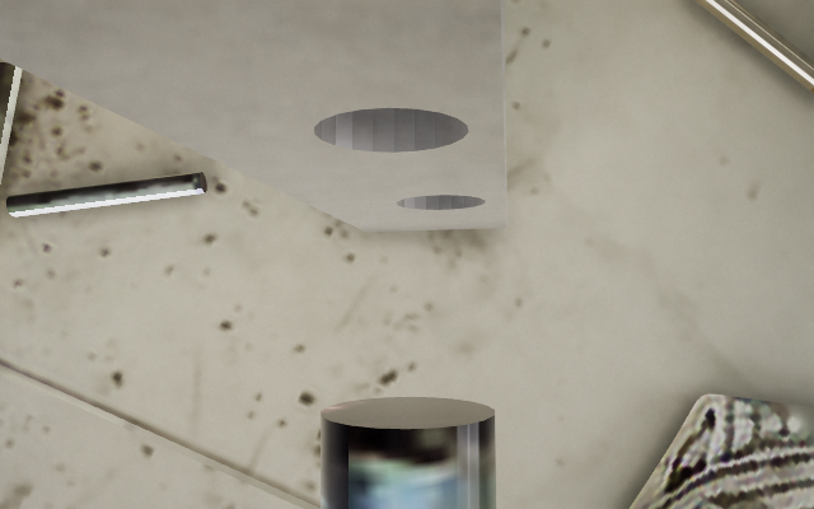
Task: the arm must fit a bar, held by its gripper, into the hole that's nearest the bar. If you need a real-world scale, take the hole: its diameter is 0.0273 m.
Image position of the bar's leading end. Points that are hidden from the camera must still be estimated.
(407, 410)

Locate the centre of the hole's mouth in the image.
(391, 133)

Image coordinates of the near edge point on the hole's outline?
(390, 107)

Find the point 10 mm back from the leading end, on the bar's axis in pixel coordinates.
(408, 477)

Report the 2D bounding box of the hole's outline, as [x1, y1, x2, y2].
[314, 108, 468, 152]

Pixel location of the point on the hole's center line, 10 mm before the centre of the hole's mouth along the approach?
(391, 188)

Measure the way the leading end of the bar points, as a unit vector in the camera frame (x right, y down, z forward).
[-0.01, -1.00, 0.08]

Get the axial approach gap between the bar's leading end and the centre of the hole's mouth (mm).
46.8

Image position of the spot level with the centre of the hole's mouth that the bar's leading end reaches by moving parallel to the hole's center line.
(404, 113)

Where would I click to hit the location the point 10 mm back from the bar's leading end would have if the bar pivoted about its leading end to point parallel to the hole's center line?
(408, 477)

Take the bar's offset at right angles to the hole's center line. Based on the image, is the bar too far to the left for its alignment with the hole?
No

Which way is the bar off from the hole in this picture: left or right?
right

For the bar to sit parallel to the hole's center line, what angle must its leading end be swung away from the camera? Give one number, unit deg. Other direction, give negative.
0

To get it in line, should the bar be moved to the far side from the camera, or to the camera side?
To the far side from the camera, 11.2 mm.
